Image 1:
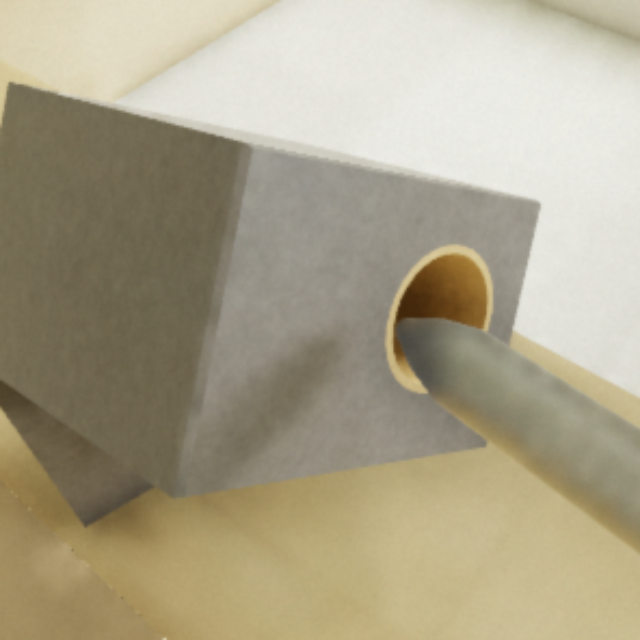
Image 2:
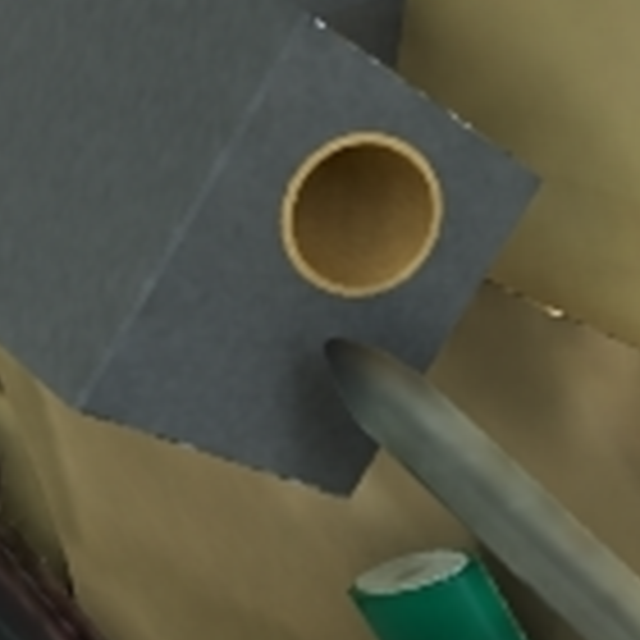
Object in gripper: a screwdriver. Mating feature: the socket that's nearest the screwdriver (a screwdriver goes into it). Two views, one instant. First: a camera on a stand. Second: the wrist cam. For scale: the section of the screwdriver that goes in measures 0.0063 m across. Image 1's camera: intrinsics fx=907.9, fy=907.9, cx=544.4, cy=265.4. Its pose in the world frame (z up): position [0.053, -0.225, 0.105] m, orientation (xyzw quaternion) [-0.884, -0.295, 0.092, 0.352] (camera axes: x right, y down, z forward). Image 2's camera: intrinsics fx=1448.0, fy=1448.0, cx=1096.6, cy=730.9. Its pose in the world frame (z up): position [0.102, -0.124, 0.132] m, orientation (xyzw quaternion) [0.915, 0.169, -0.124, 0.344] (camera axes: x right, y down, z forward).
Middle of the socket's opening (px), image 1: [442, 319]
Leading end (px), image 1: [403, 327]
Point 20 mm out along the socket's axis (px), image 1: [630, 388]
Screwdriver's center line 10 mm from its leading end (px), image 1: [485, 382]
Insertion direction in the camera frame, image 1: [-0.79, -0.23, 0.57]
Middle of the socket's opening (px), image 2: [365, 217]
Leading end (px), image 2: [331, 344]
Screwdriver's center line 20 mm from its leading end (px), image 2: [494, 499]
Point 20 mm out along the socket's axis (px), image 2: [522, 331]
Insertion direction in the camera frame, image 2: [-0.77, -0.55, 0.33]
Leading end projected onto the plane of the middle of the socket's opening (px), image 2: [297, 317]
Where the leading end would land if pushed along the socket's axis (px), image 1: [363, 311]

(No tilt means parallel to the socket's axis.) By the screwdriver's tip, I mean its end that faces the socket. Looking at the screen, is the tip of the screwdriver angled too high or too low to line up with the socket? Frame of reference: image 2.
Too high

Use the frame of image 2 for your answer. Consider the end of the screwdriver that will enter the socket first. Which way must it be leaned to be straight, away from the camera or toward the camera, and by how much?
Away from the camera, 8°

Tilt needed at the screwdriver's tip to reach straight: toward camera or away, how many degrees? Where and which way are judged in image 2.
Away, 8°
